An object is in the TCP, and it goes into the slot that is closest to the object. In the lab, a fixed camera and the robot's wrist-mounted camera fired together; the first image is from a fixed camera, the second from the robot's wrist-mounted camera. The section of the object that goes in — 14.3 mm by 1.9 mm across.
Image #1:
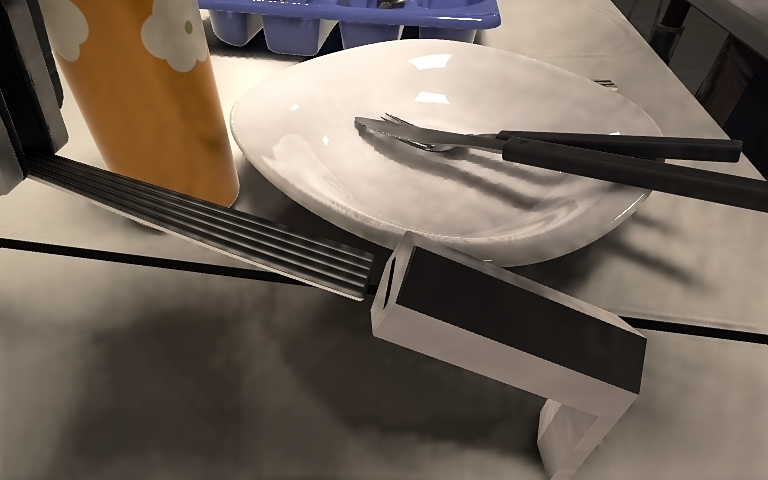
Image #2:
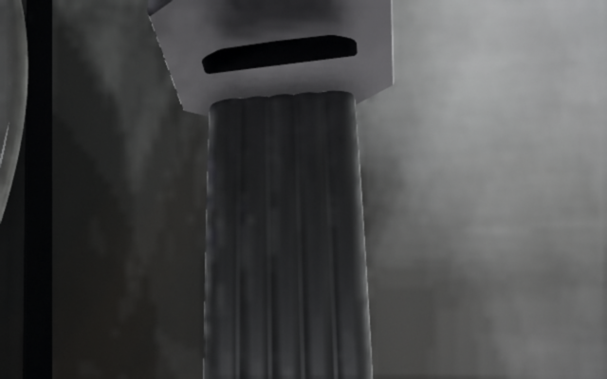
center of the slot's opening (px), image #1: [390, 280]
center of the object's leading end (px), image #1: [370, 277]
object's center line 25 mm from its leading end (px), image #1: [269, 243]
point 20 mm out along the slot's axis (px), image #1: [310, 249]
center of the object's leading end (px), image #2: [281, 95]
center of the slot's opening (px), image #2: [278, 53]
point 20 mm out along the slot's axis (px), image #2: [287, 217]
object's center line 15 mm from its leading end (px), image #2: [284, 231]
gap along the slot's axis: 4 mm
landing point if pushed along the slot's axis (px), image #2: [280, 64]
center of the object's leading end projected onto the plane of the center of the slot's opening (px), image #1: [387, 284]
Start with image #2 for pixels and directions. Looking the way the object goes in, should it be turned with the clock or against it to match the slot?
Against it
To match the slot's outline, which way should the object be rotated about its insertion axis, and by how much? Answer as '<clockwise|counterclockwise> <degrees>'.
counterclockwise 2
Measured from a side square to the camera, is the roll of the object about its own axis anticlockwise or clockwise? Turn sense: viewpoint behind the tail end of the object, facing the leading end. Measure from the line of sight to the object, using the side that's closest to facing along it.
anticlockwise
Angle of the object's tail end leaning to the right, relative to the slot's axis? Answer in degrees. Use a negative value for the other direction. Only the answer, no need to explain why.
-1
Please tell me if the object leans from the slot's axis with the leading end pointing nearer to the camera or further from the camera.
nearer
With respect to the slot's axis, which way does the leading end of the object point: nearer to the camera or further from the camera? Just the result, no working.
nearer
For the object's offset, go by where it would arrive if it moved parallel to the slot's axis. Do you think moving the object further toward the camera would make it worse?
No
